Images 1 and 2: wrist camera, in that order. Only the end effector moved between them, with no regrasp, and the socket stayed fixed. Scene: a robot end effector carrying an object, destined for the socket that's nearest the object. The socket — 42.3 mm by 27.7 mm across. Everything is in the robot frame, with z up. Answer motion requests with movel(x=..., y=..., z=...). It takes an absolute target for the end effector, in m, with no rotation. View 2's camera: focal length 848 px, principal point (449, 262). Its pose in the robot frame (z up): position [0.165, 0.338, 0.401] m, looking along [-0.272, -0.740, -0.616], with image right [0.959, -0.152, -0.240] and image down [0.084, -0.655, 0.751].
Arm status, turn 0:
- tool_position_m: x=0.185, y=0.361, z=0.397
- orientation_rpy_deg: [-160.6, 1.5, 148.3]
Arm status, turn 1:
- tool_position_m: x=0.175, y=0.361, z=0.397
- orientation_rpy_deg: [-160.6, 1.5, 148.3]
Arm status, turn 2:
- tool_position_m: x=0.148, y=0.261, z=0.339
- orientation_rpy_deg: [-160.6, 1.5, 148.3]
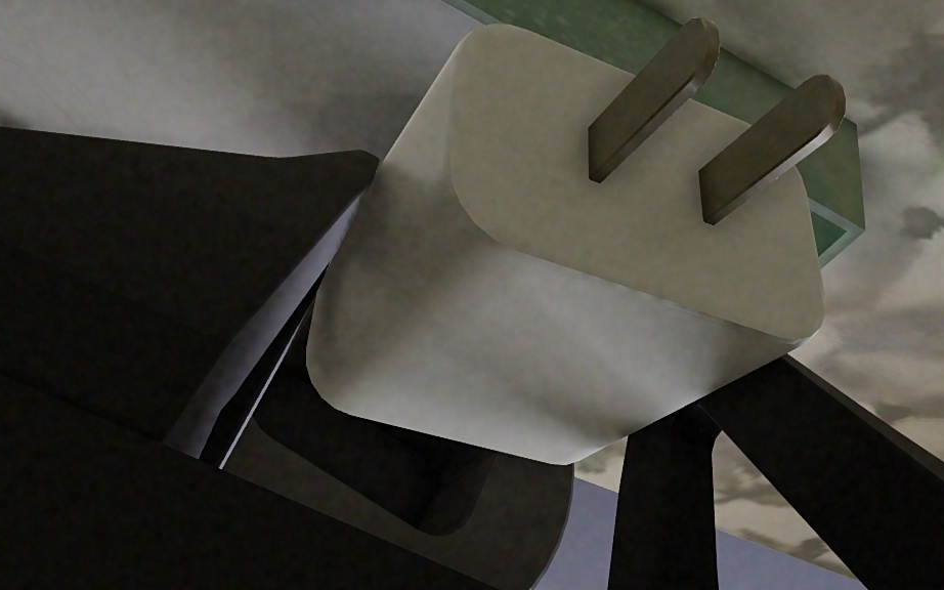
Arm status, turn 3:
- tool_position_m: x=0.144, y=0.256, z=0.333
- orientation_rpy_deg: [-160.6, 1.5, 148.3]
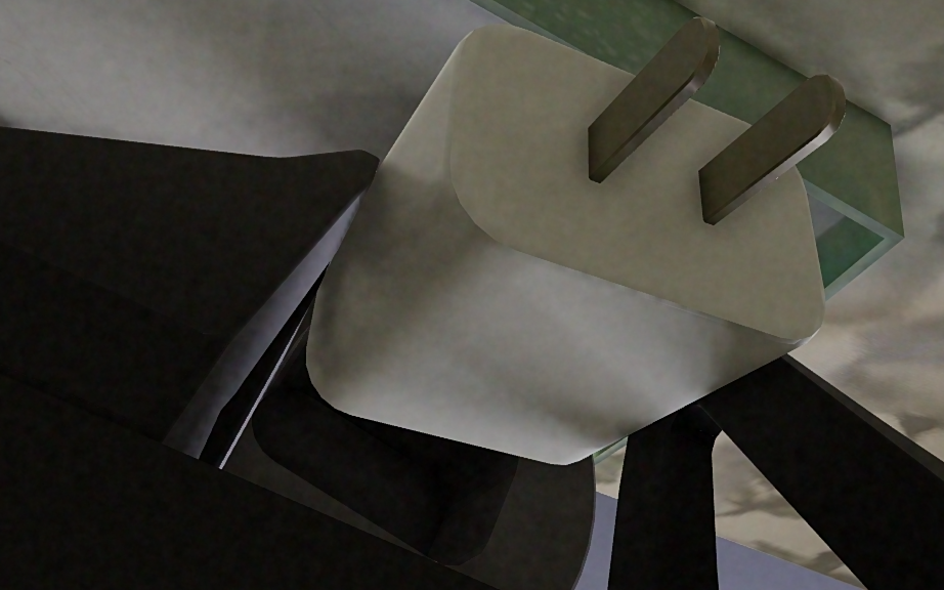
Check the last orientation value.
[-160.6, 1.5, 148.3]
